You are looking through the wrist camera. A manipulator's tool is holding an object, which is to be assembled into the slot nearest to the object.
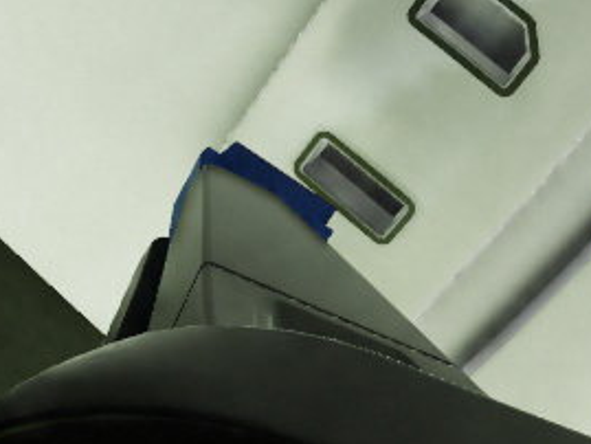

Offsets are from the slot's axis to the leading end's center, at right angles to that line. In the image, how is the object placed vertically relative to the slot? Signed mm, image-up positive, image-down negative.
+7.7 mm
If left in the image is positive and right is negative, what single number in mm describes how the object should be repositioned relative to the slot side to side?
-4.6 mm
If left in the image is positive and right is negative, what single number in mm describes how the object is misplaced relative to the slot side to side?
+4.6 mm
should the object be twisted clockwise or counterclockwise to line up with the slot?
clockwise
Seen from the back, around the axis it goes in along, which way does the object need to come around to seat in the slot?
Clockwise
